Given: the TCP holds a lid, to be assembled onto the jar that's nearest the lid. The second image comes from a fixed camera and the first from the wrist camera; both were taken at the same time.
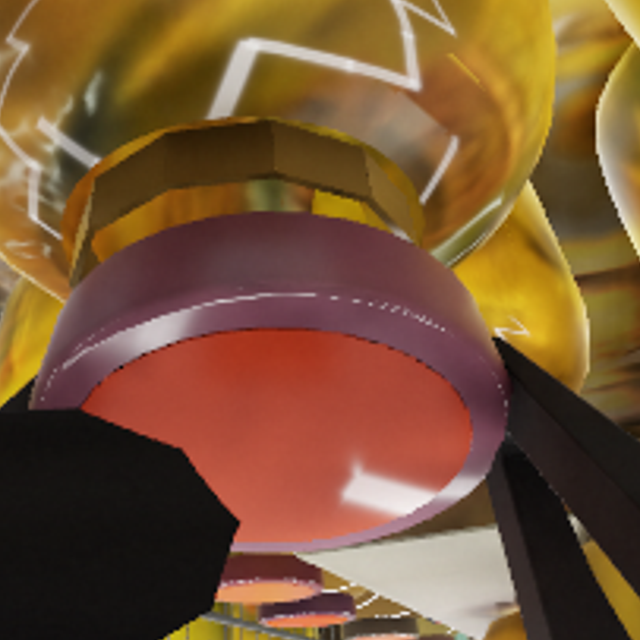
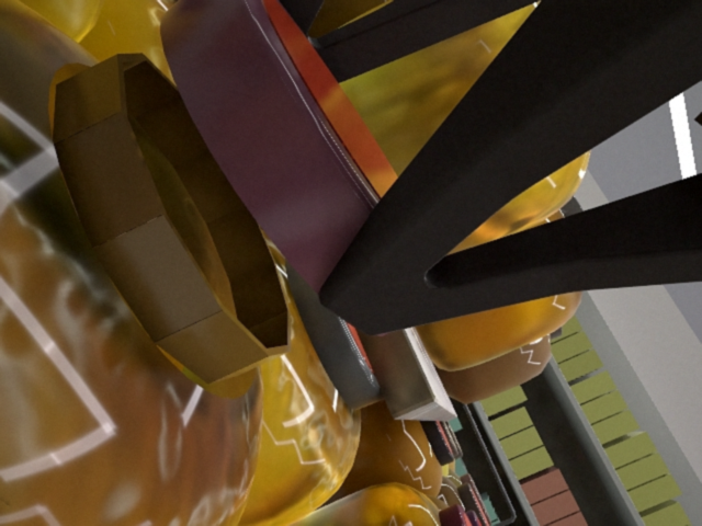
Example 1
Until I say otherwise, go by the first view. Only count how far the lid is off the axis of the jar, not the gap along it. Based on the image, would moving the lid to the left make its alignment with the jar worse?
No

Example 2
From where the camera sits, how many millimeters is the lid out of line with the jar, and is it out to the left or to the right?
3.0 mm, to the right

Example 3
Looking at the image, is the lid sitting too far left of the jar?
No

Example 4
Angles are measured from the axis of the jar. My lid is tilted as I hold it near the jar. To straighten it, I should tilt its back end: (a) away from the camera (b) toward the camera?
a

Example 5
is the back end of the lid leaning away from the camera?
no

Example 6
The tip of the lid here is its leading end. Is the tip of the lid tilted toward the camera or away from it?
away

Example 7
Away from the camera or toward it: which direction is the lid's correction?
Toward the camera.

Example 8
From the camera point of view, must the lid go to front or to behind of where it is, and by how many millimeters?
To front, 3.3 mm
